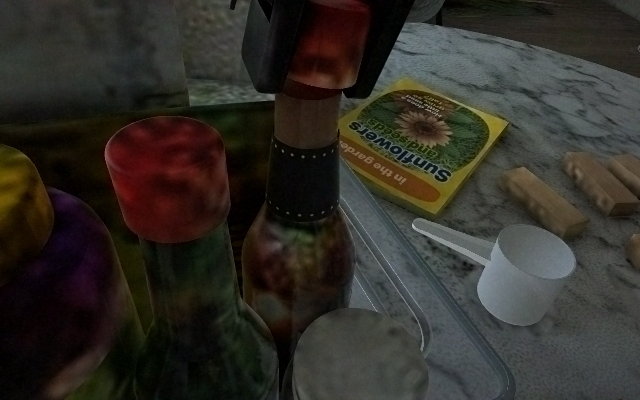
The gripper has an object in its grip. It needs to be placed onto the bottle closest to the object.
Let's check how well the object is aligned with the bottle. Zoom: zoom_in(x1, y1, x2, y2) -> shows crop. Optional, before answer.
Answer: zoom_in(240, 0, 410, 170)
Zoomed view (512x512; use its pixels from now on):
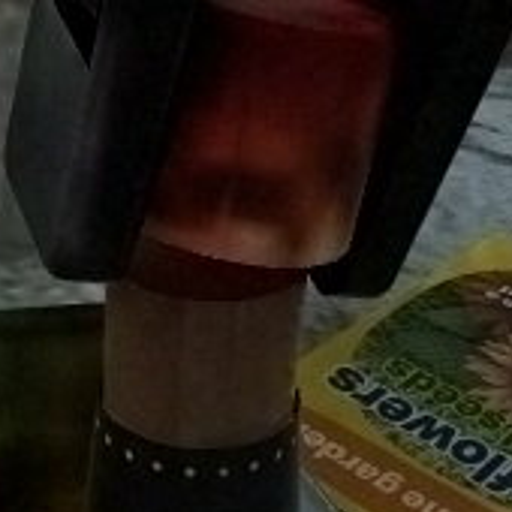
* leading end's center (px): [224, 213]
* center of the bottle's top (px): [207, 251]
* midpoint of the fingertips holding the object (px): [198, 243]
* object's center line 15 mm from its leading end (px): [259, 58]
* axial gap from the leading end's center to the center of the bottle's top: 6 mm
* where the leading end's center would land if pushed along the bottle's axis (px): [221, 265]
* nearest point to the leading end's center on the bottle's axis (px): [210, 200]

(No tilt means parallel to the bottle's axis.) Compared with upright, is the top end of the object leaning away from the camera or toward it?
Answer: away

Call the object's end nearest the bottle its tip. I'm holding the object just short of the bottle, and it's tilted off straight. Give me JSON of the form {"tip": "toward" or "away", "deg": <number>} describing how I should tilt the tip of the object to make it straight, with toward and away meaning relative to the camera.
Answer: {"tip": "away", "deg": 5}

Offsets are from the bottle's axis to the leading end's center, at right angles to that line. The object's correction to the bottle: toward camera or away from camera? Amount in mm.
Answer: Away from camera, 3 mm.

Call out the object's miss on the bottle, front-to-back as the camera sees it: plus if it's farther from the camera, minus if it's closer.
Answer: -3 mm

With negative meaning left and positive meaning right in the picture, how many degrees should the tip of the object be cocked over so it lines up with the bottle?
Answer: 9°
